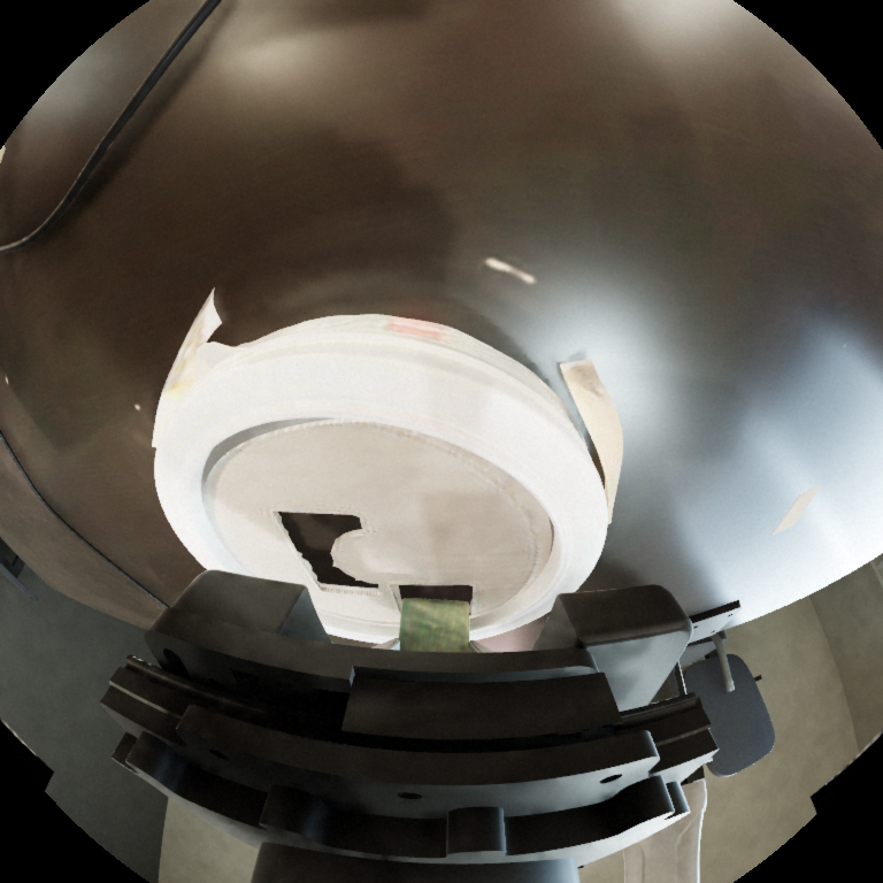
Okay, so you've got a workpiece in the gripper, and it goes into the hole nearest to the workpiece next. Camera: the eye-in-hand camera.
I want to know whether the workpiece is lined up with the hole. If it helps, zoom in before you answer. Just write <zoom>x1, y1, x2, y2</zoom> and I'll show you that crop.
<zoom>310, 540, 490, 720</zoom>
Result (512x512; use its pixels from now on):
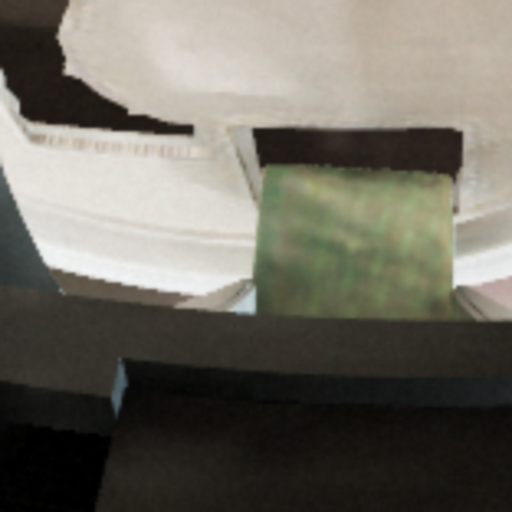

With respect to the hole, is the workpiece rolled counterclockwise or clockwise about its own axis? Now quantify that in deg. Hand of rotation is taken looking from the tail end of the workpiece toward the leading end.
clockwise, 7°

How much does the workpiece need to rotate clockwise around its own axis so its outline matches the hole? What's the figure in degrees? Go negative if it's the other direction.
-7

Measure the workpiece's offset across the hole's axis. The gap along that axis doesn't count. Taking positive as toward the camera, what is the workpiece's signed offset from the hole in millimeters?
-4 mm

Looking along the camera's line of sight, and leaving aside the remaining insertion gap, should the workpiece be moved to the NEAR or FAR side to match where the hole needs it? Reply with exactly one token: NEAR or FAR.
NEAR

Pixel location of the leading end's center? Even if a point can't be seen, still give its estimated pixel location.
(353, 203)

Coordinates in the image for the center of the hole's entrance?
(352, 176)

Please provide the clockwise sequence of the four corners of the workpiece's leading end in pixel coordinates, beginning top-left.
(262, 159), (453, 169), (433, 239), (266, 229)

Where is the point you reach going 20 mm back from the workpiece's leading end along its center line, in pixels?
(348, 313)

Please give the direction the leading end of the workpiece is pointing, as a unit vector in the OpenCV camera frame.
[0.03, -0.63, 0.78]

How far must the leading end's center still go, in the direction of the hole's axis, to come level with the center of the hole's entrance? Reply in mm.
3 mm

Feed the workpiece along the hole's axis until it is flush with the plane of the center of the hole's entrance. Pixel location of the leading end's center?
(354, 185)

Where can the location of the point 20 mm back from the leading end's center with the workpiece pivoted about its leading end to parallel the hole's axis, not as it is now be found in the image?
(349, 313)

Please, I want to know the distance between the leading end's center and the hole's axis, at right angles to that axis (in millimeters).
4 mm
